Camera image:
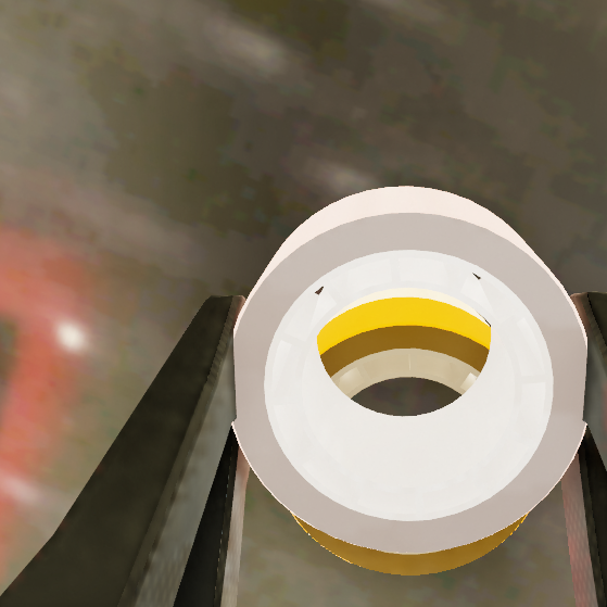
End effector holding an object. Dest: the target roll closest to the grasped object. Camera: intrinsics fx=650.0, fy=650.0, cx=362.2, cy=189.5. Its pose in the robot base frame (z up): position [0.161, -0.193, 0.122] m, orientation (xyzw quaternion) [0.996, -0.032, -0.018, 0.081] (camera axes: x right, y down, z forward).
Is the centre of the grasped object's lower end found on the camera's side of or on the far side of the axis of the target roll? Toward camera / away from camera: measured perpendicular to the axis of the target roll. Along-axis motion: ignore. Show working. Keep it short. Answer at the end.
Leading end at (403, 335), target roll at (408, 454)
Gap along the axis ≈ 2.3 mm
Pushed straight on, it lands at (402, 329)
Its miss has a component of 125.2 px towards the camera
Scale that way ≈ 6.19 px/mm
Offset = 125.2 / 6.19 = 20.2 mm
Answer: camera's side

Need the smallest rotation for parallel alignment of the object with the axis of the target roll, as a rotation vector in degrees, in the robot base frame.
[0, 0, 0]

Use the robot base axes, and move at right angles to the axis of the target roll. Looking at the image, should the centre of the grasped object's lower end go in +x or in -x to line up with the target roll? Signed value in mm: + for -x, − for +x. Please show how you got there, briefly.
Move right ≈ -0.5 mm, along [1.00, 0.01, 0.00]
Move away from the camera ≈ 20.2 mm, along [0.01, -1.00, 0.00]
x: -0.5 × 1.0 + 20.2 × 0.01 = -0.3 mm
Answer: 0.3

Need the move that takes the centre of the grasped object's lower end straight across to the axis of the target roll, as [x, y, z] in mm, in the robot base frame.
[-0.2, -20.2, 0.0]

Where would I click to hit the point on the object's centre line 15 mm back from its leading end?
(407, 381)

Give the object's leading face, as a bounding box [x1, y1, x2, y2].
[254, 186, 556, 473]

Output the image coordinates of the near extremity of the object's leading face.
(392, 186)

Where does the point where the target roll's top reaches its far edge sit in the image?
(418, 578)

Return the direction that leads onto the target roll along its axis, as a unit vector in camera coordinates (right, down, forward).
[0.03, -0.16, 0.99]

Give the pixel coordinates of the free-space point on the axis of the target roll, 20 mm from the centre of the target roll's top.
(415, 545)

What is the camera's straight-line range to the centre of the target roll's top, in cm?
10.8 cm

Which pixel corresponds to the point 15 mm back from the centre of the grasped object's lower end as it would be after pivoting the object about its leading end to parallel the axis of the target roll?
(407, 382)
